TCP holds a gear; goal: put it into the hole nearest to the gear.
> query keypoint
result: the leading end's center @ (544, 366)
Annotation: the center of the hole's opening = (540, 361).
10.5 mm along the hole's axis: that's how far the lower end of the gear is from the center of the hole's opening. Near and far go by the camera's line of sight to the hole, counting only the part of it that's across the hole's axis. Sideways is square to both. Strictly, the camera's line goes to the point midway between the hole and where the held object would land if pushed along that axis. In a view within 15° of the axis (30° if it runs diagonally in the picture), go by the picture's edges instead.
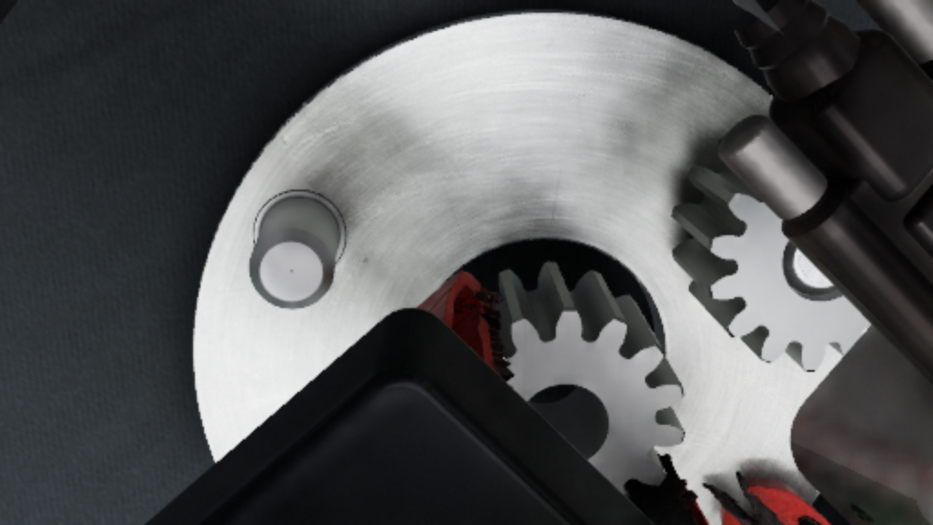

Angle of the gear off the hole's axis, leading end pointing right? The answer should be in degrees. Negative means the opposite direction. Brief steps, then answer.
Leading end at (544, 366)
20 mm back along its center line: (558, 411)
If it were straight, that would be at (562, 407)
The difference has a component of 4.5 px left
At about 5.74 px/mm, that's 4.5 / 5.74 = 0.8 mm
Its back end leans asin(0.8 / 20) = 2° that way, so its leading end points right
Final answer: 2

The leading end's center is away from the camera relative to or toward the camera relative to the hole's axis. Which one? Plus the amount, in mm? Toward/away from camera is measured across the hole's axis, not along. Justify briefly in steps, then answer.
Leading end at (544, 366), hole at (540, 361)
Gap along the axis ≈ 10.5 mm
Pushed straight in, it lands at (537, 348)
Its miss has a component of 13.5 px toward the camera
Scale that way ≈ 4.65 px/mm
Offset = 13.5 / 4.65 = 2.9 mm
Final answer: 2.9 mm toward

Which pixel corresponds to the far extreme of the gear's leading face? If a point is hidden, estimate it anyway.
(583, 458)

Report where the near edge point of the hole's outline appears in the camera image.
(493, 249)

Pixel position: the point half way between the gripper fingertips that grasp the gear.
(535, 402)

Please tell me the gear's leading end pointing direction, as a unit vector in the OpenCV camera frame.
[-0.06, -0.30, 0.95]

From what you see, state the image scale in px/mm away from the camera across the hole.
4.6

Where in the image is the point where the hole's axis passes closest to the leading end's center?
(548, 380)
